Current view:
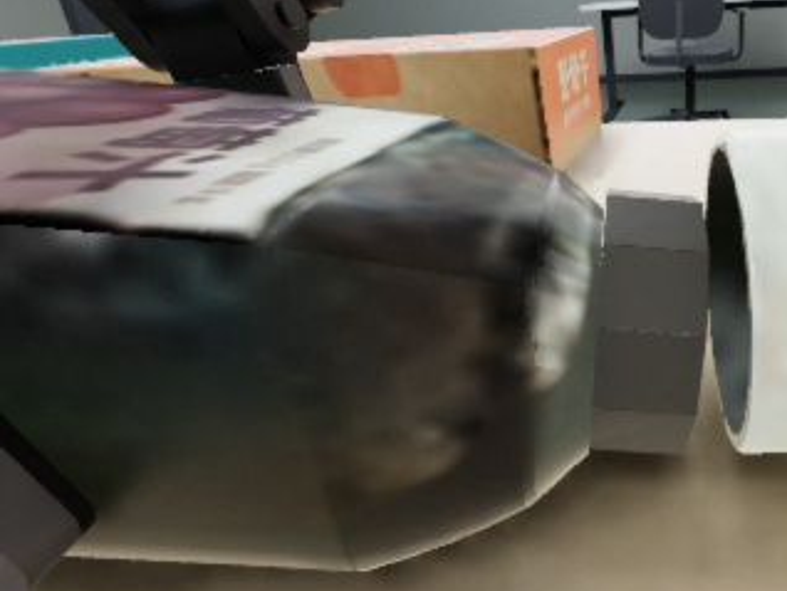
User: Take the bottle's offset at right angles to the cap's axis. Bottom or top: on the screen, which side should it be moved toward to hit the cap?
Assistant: top

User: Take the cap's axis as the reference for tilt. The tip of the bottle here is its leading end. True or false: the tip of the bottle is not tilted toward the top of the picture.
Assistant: True

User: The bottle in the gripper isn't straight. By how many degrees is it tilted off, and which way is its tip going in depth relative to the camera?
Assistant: 6°, tip away from the camera

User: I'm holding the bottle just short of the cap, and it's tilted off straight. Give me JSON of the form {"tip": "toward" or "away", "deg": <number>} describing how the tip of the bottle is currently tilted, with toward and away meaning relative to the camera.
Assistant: {"tip": "away", "deg": 6}

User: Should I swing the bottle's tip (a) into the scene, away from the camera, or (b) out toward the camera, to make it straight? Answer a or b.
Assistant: b
